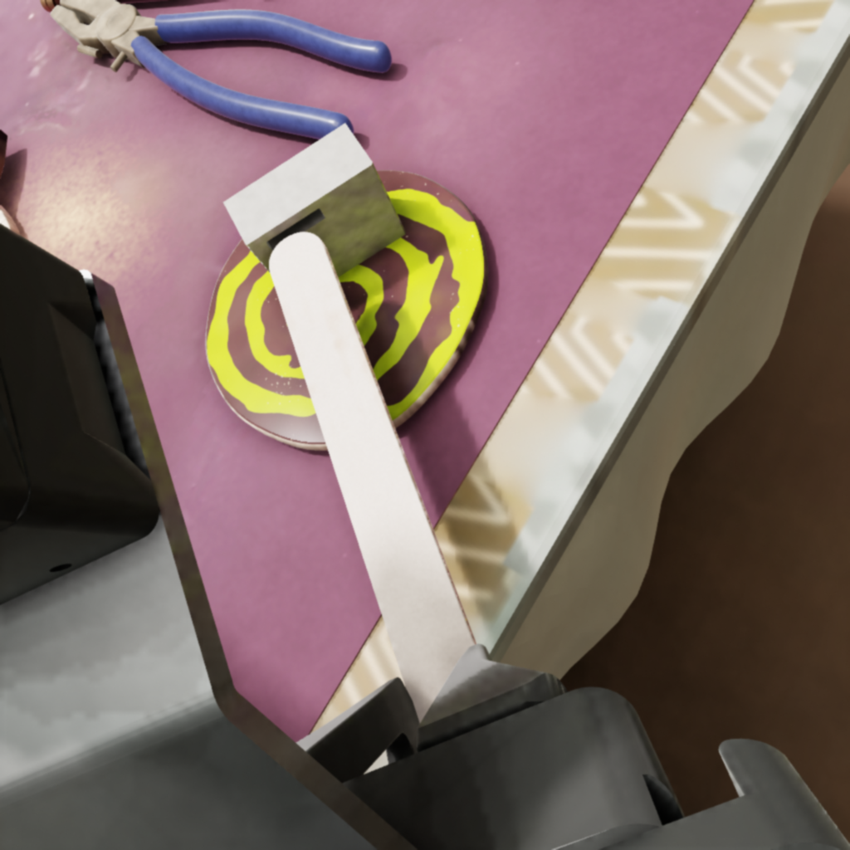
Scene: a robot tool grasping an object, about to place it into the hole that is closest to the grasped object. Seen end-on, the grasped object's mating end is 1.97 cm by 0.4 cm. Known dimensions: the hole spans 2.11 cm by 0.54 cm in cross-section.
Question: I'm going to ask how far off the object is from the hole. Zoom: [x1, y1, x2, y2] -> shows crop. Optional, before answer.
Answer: [200, 150, 470, 420]
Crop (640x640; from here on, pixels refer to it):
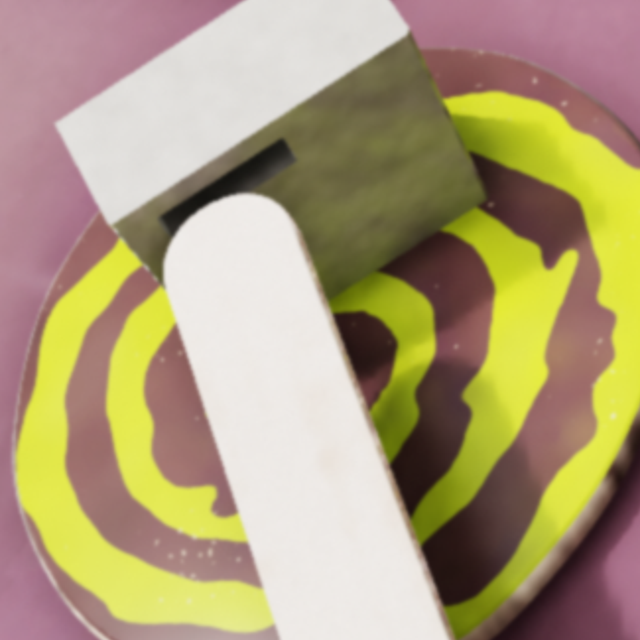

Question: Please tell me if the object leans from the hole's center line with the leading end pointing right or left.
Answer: right

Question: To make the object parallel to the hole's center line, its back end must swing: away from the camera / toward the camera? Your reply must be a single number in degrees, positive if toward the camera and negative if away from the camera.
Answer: 0

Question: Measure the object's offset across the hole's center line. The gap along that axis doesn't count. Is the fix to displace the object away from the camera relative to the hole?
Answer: Yes

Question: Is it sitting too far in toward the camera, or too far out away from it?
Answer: Too far in toward the camera

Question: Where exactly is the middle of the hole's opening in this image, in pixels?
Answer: [227, 189]

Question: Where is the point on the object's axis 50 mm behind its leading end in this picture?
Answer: [318, 503]

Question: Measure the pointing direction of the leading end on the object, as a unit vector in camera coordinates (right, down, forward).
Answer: [-0.34, -0.84, 0.42]

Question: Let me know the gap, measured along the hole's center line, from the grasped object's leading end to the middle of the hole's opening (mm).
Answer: 4.2 mm

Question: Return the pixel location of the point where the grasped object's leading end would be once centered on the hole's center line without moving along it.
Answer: [239, 209]

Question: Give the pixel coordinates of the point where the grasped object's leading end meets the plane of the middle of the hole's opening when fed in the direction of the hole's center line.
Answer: [204, 190]
